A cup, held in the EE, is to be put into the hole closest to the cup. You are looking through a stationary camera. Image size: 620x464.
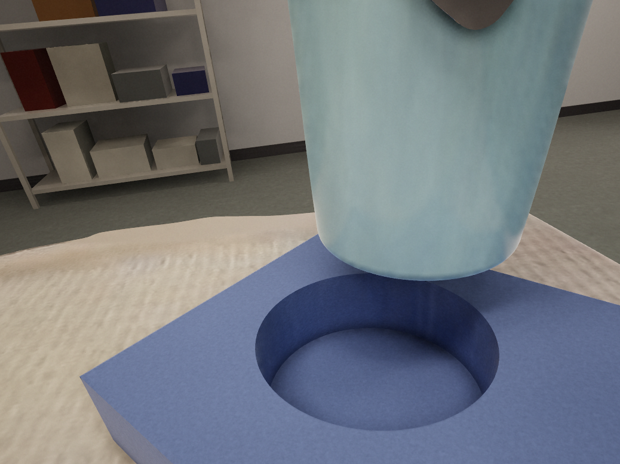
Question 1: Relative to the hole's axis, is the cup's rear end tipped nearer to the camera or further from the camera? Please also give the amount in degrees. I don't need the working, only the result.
0°
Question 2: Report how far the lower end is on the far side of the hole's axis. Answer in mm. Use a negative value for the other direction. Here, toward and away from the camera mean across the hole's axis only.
+30.1
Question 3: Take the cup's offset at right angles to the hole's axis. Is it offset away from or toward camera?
Away
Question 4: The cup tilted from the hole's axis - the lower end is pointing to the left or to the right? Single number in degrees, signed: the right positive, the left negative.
-1
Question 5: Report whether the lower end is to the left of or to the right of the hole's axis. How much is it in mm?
right, 12.6 mm
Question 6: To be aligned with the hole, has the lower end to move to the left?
yes
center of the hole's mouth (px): (372, 333)
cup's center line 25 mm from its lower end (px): (418, 163)
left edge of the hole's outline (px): (258, 328)
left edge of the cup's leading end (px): (322, 233)
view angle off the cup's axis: 63°
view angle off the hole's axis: 50°
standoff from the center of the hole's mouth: 19.8 mm
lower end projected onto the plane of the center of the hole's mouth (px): (410, 283)
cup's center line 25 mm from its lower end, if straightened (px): (417, 162)
